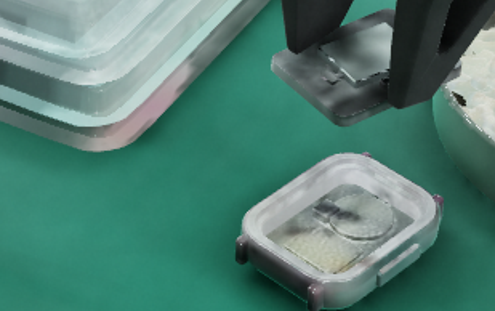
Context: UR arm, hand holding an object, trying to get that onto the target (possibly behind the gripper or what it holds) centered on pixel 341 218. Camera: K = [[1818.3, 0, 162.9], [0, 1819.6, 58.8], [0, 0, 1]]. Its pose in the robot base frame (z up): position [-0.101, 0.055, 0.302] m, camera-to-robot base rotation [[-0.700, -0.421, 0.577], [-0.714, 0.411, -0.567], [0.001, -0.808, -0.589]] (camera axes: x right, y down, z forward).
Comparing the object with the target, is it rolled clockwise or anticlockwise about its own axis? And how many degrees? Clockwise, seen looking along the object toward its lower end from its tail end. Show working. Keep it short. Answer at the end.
Across its lower end, its midline runs from (302, 98) to (426, 44)
Matched to the target, that would run from (313, 105) to (416, 38)
So it's rolled about 11° clockwise
So: 11 deg clockwise

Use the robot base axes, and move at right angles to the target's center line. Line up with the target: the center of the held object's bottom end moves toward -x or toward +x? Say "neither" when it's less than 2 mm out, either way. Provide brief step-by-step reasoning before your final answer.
Move to the right ≈ -3.1 mm, along [-0.79, -0.61, 0.00]
Move further from the camera ≈ -16.9 mm, along [0.61, -0.79, 0.00]
x: -3.1 × -0.79 + -16.9 × 0.61 = -7.9 mm
So: -x

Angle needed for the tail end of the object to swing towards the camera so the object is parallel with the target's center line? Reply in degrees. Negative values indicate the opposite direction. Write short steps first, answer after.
Lower end at (366, 71)
10 mm back along its center line: (368, 37)
If it were straight, that would be at (368, 37)
The difference has a component of 0.4 px nearer to the camera
At about 2.43 px/mm, that's 0.4 / 2.43 = 0.2 mm
Its tail end leans asin(0.2 / 10) = 1° that way, so its lower end points further from the camera
So: -1

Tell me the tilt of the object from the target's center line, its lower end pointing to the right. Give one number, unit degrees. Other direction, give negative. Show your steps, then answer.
Lower end at (366, 71)
10 mm back along its center line: (368, 37)
If it were straight, that would be at (368, 37)
The difference has a component of 0.0 px to the left
At about 4.25 px/mm, that's 0.0 / 4.25 = 0.0 mm
Its tail end leans asin(0.0 / 10) = 0° that way
So: 0

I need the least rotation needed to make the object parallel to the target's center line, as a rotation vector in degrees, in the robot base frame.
[1, 1, 0]

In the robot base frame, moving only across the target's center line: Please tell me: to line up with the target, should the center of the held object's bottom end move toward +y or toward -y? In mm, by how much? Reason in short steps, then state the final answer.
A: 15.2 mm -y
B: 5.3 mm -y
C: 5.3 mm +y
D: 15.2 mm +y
Move to the right ≈ -3.1 mm, along [-0.79, -0.61, 0.00]
Move further from the camera ≈ -16.9 mm, along [0.61, -0.79, 0.00]
y: -3.1 × -0.61 + -16.9 × -0.79 = 15.2 mm
So: D

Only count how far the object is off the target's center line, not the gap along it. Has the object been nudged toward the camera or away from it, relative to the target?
Away from it

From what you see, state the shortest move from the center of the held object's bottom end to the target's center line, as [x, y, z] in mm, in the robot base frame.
[-7.9, 15.2, 0.0]
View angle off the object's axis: 53 deg
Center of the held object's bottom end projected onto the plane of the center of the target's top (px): (357, 175)
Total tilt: 1 deg
